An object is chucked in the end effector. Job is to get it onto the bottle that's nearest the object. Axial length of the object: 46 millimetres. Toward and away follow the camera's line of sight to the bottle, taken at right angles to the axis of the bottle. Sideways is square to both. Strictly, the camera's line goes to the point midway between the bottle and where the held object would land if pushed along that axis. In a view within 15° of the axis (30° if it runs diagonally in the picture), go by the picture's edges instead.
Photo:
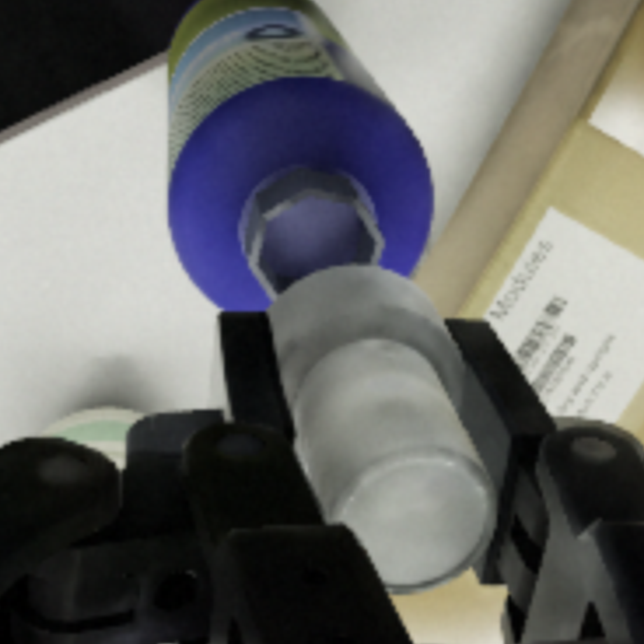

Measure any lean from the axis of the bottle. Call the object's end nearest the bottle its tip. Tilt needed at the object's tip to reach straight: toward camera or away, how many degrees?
Toward, 2°
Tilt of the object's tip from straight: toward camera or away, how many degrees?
Away, 2°
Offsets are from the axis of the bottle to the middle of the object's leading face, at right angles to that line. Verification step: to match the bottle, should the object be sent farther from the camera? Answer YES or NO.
NO
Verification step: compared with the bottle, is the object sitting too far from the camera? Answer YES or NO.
YES
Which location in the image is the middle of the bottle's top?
(317, 253)
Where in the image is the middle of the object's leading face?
(348, 358)
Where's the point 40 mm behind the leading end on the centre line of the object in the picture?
(406, 499)
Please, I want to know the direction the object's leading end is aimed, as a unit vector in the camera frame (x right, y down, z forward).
[-0.01, -0.25, 0.97]
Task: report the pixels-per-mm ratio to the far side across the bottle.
5.5
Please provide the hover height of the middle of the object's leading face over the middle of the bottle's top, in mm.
35.3 mm
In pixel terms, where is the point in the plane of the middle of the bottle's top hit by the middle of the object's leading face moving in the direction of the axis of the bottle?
(318, 267)
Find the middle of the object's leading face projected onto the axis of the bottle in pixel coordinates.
(347, 343)
